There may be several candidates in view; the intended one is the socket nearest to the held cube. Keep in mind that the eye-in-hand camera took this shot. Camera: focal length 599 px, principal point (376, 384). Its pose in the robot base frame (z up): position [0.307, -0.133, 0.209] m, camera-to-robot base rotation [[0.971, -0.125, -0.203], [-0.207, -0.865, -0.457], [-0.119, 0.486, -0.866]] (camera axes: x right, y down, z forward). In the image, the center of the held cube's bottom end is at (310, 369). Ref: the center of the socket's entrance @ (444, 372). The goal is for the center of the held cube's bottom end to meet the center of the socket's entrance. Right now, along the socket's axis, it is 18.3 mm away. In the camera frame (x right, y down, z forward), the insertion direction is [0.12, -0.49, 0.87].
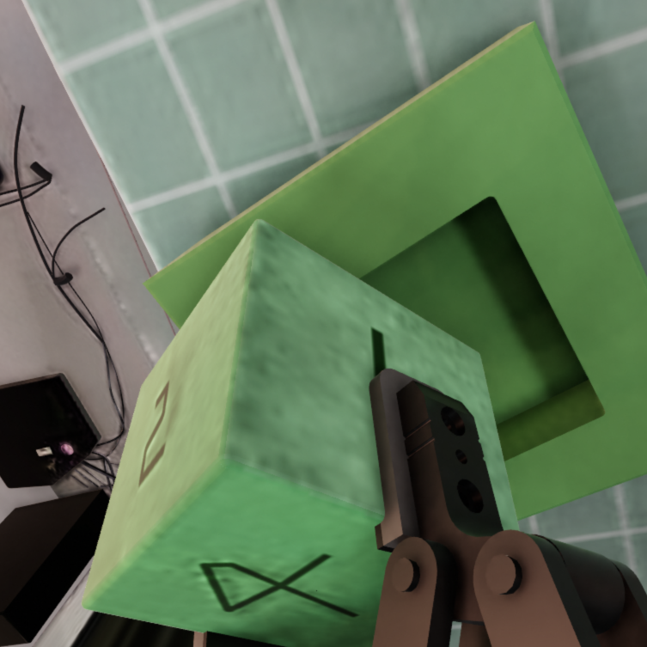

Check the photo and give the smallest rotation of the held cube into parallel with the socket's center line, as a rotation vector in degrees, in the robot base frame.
[-21, -5, 0]
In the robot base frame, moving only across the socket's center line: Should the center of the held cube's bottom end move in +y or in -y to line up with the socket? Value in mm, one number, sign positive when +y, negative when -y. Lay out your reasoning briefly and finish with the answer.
Move right ≈ 38.2 mm, along [0.92, -0.40, 0.00]
Move away from the camera ≈ 0.8 mm, along [-0.40, -0.92, 0.00]
y: 38.2 × -0.4 + 0.8 × -0.92 = -16.0 mm
Answer: -16.0
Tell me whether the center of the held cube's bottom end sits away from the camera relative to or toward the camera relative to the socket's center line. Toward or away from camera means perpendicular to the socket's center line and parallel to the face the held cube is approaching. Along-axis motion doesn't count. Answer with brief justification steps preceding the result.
Leading end at (310, 369), socket at (444, 372)
Gap along the axis ≈ 18.3 mm
Pushed straight in, it lands at (323, 341)
Its miss has a component of 2.4 px toward the camera
Scale that way ≈ 2.91 px/mm
Offset = 2.4 / 2.91 = 0.8 mm
Answer: Toward
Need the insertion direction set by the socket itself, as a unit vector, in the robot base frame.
[0.00, 0.00, -1.00]
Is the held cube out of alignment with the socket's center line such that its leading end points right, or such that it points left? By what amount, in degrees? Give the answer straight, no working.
Left, 13°
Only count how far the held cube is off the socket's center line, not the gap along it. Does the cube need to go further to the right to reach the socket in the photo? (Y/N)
Y
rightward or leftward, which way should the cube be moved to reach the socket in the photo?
rightward
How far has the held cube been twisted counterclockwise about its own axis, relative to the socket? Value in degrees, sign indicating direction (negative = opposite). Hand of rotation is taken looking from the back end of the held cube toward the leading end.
17
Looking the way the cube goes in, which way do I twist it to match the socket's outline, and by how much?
Clockwise, 17°
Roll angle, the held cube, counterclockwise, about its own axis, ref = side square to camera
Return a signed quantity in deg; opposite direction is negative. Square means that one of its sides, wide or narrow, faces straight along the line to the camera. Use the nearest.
-34
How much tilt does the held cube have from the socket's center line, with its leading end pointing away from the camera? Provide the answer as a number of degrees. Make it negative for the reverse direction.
-18
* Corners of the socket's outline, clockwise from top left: (274, 321), (493, 194), (611, 423), (407, 504)
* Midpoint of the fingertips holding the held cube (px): (315, 468)
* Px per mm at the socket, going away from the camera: 2.9
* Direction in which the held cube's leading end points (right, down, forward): [-0.05, -0.75, 0.66]
